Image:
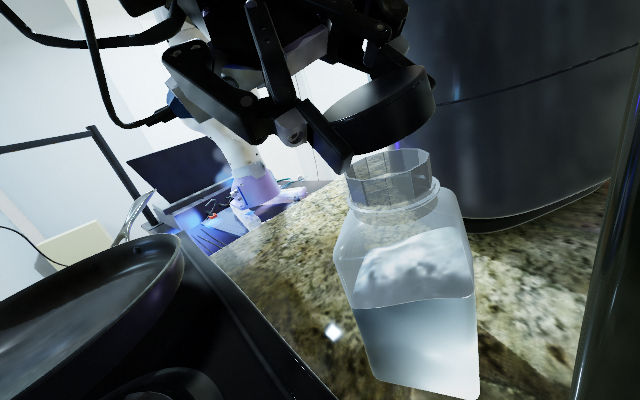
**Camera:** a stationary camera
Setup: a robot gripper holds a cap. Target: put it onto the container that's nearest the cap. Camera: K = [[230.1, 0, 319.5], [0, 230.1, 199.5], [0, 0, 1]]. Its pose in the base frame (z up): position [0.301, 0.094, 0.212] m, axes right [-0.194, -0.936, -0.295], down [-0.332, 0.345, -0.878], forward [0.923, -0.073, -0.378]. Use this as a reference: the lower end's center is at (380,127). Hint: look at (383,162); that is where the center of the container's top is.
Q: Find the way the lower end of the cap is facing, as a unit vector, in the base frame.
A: [0.10, -0.22, -0.97]

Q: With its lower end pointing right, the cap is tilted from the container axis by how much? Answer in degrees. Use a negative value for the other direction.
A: 9

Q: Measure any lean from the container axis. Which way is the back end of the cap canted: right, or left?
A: It's canted left.

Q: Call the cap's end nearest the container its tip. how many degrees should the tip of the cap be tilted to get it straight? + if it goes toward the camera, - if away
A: +10°

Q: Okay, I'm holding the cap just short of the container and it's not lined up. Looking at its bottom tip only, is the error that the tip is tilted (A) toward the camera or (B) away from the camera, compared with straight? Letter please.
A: B

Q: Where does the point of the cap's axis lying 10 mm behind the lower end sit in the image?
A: (373,110)

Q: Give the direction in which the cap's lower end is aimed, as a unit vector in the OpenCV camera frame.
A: [0.47, 0.74, 0.47]

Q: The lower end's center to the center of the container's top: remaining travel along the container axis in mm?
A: 21.1 mm

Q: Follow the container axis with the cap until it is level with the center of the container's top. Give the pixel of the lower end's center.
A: (387,163)

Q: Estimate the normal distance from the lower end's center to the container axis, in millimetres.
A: 3.1
